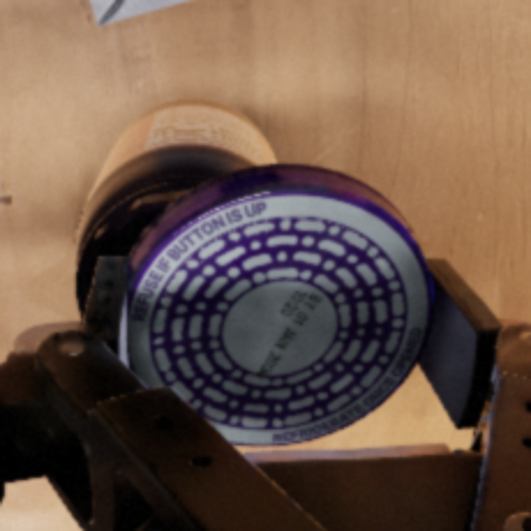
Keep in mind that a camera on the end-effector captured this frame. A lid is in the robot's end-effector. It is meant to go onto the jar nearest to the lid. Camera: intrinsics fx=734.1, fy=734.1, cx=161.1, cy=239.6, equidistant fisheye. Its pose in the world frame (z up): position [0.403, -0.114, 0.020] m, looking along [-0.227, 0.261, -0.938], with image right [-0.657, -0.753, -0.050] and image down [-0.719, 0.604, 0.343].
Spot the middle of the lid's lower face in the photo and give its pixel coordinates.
(275, 307)
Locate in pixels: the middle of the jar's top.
(187, 304)
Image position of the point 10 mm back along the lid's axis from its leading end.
(281, 335)
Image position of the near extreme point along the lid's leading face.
(270, 162)
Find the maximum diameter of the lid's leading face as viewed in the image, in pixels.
311 px
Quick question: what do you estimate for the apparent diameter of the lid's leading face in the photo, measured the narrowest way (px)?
256 px
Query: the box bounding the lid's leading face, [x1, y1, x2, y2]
[117, 162, 425, 423]
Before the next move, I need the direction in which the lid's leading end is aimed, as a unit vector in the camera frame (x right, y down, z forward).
[-0.01, -0.48, 0.88]
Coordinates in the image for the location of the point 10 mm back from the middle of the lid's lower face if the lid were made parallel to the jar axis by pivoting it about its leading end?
(279, 329)
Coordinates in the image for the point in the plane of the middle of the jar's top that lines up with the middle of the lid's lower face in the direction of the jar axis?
(262, 249)
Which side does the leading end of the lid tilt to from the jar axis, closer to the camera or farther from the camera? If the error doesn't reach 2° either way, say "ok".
Closer
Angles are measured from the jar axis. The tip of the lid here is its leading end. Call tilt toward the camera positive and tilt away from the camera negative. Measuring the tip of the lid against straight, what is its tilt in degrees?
+9°
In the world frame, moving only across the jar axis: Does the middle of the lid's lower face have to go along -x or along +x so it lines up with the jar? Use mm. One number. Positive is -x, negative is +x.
-0.7
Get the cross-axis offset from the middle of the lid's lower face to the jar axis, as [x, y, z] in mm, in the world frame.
[0.7, 24.8, 0.0]
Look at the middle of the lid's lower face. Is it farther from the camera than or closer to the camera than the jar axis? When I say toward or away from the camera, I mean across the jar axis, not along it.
Closer
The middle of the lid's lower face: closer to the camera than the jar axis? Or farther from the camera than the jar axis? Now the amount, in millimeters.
Closer, 13.8 mm
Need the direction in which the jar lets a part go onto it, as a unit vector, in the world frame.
[0.00, 0.00, -1.00]
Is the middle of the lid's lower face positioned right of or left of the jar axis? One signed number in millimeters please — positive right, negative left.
20.6
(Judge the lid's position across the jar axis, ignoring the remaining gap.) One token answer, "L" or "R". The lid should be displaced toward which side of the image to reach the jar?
L
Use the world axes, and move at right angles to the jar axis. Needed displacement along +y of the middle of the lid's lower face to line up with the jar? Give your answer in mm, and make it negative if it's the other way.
24.8
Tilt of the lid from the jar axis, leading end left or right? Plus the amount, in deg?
Left, 2°
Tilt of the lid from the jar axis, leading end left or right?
Left
